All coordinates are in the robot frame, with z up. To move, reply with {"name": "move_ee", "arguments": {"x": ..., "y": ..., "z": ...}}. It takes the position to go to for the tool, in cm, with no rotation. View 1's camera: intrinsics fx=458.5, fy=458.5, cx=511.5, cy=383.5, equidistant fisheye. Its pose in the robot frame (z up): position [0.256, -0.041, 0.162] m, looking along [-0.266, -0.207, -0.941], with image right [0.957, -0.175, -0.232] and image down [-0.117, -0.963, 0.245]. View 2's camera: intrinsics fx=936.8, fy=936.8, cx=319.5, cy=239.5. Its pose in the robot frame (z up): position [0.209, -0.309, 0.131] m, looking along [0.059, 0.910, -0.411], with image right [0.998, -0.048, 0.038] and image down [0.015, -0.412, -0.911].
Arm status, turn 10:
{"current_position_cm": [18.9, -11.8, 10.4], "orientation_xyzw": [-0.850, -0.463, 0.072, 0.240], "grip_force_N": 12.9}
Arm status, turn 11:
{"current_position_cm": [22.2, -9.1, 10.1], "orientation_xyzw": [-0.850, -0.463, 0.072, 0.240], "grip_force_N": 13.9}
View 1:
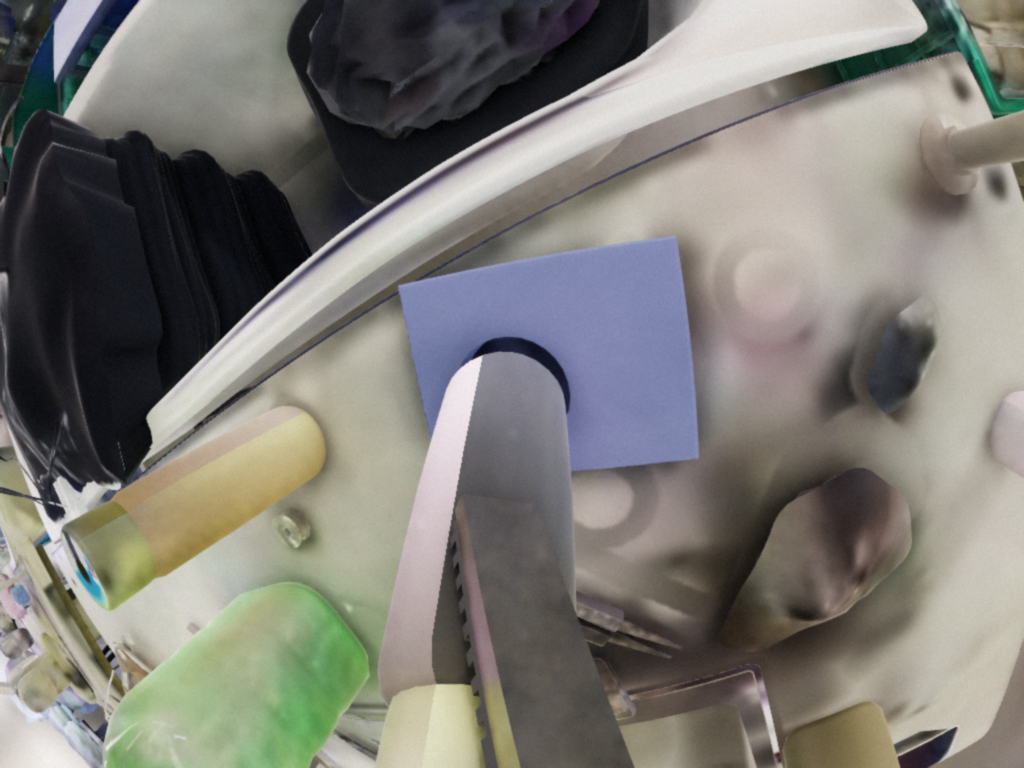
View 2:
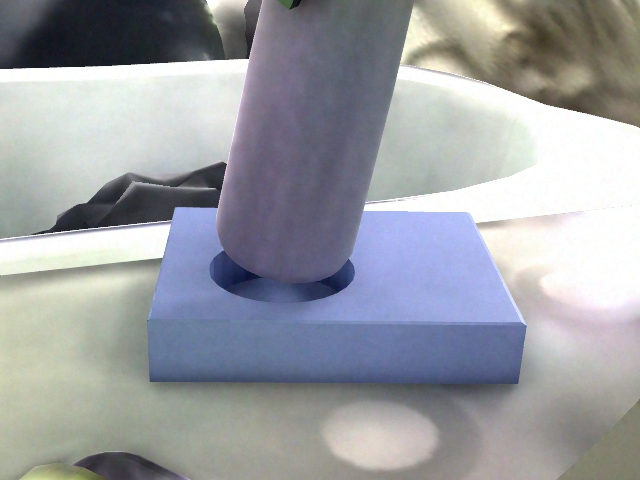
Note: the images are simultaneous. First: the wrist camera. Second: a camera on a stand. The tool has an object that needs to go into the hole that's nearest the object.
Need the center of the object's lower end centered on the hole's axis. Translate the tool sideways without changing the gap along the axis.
{"name": "move_ee", "arguments": {"x": 22.2, "y": -9.1, "z": 10.1}}
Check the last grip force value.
13.9 N
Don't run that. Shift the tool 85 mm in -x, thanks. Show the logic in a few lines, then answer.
Now at [22.2, -9.1, 10.1]
Move by [-8.5, 0.0, 0.0]
x: 22.2 - 8.5 = 13.7
y: -9.1 + 0.0 = -9.1
z: 10.1 + 0.0 = 10.1
So: {"name": "move_ee", "arguments": {"x": 13.7, "y": -9.1, "z": 10.1}}
